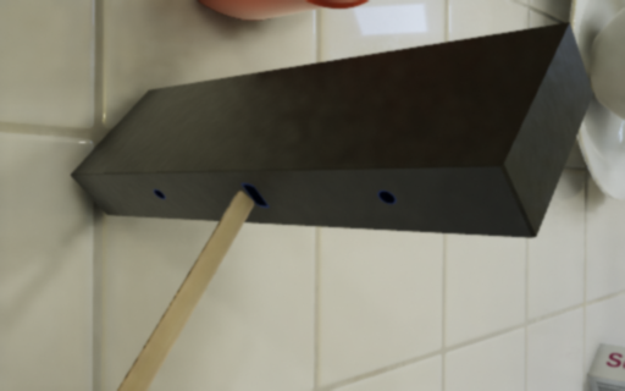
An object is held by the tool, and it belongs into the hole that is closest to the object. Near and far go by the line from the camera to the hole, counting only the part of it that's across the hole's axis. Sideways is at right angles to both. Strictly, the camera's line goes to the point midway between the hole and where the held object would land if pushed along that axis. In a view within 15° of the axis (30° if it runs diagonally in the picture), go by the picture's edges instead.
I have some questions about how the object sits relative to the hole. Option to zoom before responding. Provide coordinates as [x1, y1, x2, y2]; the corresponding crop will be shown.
[150, 170, 300, 320]
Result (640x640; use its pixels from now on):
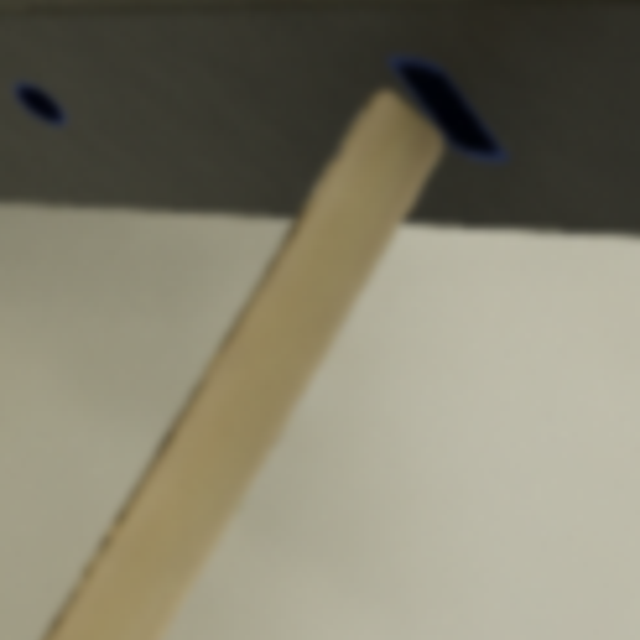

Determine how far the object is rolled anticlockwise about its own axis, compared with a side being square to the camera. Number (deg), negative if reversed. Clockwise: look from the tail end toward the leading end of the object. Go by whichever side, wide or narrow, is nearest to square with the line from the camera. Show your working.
Across its leading end, its midline runs from (376, 86) to (444, 144)
Square to the camera, that would run from (371, 91) to (449, 139)
So it's rolled about 16° clockwise
Final answer: -16

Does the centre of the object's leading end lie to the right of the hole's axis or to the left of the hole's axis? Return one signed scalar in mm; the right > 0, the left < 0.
-1.6

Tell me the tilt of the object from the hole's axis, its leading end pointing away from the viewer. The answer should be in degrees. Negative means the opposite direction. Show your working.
If it were straight, the object would be seen about 62° from end-on
It's seen about 57° from end-on
Its tail end leans 62 - 57 = 5° toward the viewer, so its leading end points away from the viewer
Final answer: 5

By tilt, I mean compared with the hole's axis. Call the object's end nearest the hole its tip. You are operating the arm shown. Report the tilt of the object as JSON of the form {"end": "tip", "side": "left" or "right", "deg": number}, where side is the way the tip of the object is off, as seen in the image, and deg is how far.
{"end": "tip", "side": "left", "deg": 3}

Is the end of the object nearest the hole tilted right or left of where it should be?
left

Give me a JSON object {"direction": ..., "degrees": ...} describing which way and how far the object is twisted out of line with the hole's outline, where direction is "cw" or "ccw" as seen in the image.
{"direction": "ccw", "degrees": 20}

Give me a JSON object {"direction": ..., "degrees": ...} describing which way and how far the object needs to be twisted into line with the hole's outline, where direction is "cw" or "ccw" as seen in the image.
{"direction": "cw", "degrees": 20}
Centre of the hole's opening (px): (448, 109)
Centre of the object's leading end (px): (410, 115)
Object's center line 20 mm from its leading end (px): (246, 379)
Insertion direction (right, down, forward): [0.47, -0.72, 0.51]
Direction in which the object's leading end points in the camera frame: [0.39, -0.71, 0.58]
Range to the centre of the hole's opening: 17.2 cm
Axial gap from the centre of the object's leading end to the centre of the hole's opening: 2.6 mm
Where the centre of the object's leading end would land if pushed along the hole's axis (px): (433, 84)
